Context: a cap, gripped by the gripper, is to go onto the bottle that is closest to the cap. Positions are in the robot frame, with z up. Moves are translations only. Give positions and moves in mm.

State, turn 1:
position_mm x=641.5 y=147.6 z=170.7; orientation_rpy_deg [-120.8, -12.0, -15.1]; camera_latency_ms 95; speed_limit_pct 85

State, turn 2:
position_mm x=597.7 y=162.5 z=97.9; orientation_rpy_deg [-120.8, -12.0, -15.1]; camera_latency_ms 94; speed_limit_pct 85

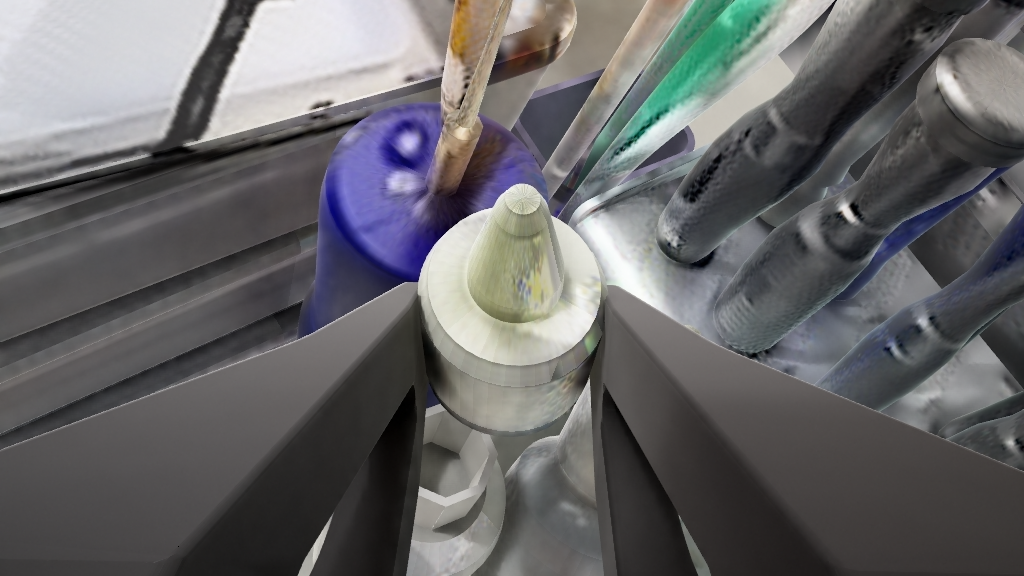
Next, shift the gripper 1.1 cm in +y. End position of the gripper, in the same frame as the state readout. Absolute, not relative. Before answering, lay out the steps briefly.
Now at x=597.7 y=162.5 z=97.9
Move by x=0.0 y=11.0 z=0.0
x: 597.7 + 0.0 = 597.7
y: 162.5 + 11.0 = 173.5
z: 97.9 + 0.0 = 97.9
Answer: x=597.7 y=173.5 z=97.9
